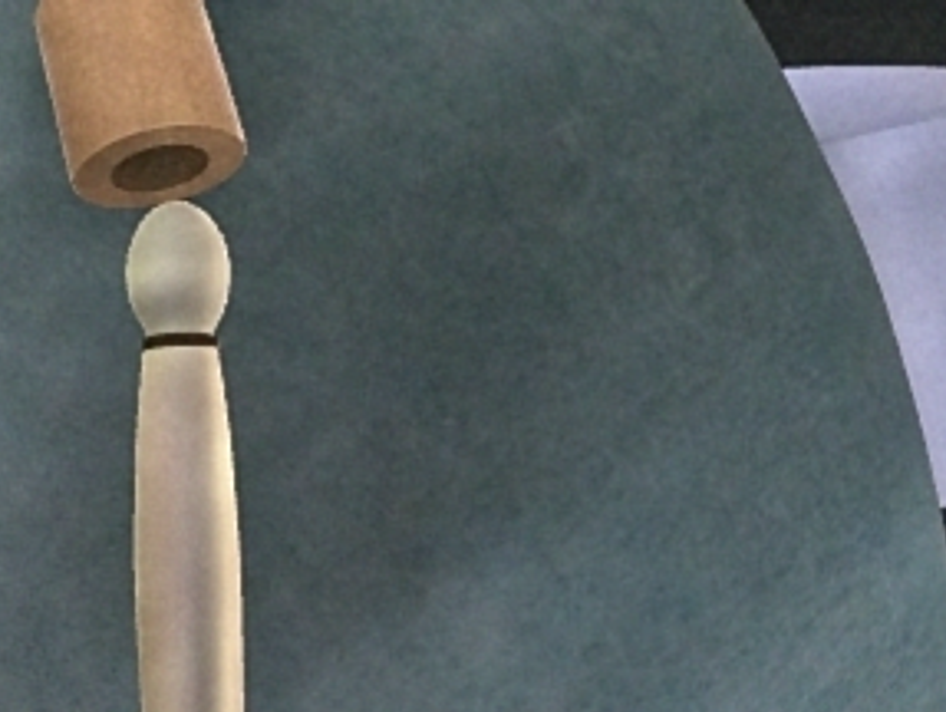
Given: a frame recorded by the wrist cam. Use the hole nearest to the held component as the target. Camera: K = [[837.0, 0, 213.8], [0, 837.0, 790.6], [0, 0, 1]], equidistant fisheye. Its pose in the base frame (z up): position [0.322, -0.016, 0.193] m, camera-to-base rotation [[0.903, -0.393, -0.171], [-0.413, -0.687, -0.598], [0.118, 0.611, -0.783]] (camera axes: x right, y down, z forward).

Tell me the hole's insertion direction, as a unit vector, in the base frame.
[0.22, 0.89, -0.40]

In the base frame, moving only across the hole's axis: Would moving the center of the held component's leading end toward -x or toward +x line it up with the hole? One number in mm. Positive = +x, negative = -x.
-1

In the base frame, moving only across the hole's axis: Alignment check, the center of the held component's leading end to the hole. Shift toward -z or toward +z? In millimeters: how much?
10 mm -z

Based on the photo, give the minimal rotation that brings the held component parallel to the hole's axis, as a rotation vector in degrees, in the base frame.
[-8, 6, 10]

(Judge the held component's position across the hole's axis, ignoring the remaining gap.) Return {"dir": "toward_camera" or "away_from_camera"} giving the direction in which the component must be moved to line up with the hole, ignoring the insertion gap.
{"dir": "away_from_camera"}

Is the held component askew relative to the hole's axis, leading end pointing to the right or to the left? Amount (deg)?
11° right

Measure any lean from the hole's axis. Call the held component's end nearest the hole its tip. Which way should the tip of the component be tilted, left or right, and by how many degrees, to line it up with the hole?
Left, 11 degrees

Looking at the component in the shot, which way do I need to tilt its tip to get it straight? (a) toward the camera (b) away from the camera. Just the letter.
b

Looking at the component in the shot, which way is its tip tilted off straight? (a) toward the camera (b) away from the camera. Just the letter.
a

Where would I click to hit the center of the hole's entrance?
(159, 169)

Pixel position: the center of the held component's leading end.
(176, 202)

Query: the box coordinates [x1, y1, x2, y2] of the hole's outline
[109, 144, 209, 192]

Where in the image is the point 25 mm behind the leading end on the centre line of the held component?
(180, 360)

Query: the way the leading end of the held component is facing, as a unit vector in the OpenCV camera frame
[-0.03, -0.91, -0.41]

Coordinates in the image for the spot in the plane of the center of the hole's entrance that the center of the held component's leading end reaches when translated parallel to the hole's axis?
(159, 137)

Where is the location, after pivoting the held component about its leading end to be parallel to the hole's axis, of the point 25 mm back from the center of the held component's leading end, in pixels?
(213, 351)
